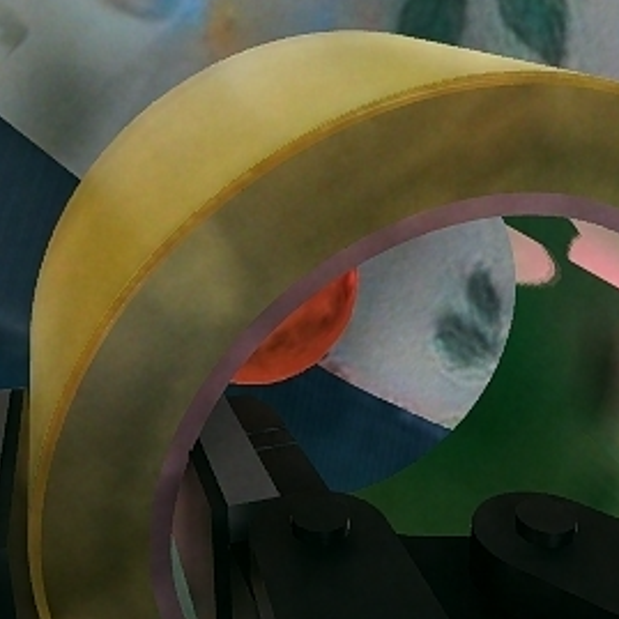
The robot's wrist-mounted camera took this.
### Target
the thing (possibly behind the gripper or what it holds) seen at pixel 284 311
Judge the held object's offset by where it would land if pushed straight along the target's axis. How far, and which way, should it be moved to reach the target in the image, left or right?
3 mm left
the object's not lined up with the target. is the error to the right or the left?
to the right
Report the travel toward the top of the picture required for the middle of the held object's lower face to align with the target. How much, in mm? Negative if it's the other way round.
-2
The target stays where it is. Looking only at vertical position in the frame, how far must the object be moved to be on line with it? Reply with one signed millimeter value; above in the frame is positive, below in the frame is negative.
-2 mm
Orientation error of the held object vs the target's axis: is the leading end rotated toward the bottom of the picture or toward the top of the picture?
Up
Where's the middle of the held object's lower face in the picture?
(335, 333)
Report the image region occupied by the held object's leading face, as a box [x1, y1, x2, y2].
[31, 30, 581, 562]
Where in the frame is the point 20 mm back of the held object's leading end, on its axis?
(379, 389)
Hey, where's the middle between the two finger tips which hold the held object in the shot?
(101, 469)
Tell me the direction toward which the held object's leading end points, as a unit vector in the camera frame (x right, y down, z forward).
[-0.31, -0.39, 0.87]
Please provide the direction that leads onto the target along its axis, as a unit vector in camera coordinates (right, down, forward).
[-0.33, -0.31, 0.89]
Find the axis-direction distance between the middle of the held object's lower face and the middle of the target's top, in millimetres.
19
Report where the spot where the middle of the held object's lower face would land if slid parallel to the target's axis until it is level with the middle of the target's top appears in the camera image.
(300, 300)
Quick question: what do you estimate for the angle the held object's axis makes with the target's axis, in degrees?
4.9
